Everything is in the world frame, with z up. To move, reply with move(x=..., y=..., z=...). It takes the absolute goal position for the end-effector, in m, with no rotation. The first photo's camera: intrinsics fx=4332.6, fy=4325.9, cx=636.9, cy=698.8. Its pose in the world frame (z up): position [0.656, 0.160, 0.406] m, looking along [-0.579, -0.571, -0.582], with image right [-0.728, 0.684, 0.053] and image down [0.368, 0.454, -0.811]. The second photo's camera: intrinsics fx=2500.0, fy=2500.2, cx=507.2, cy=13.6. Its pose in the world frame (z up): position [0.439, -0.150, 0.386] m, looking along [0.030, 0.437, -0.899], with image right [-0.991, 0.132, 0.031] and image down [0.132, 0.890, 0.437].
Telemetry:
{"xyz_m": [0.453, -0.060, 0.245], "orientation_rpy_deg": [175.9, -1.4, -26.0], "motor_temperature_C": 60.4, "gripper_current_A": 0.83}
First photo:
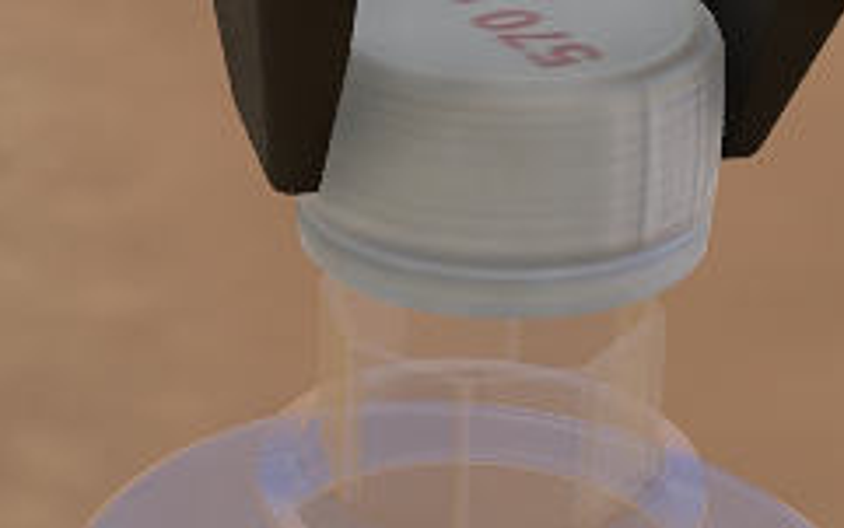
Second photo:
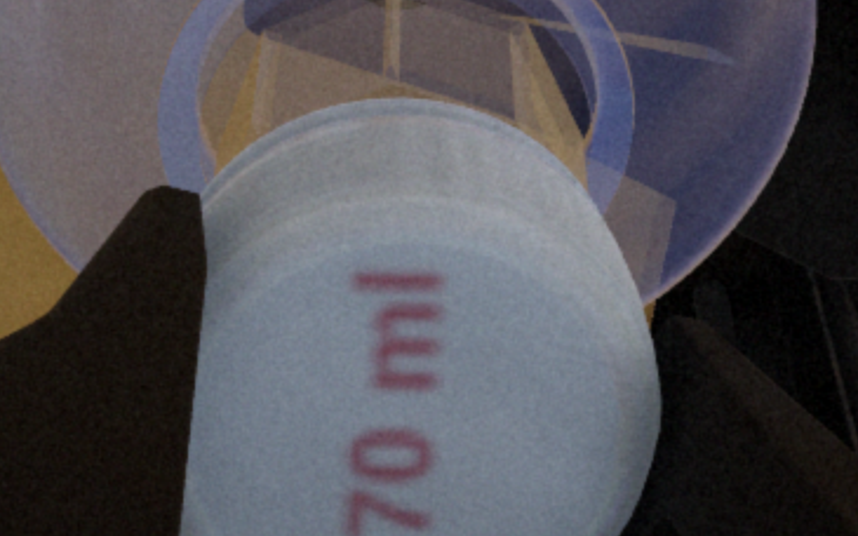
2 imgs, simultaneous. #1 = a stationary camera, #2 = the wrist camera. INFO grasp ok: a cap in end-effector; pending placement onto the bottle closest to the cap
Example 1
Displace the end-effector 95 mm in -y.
move(x=0.453, y=-0.155, z=0.245)
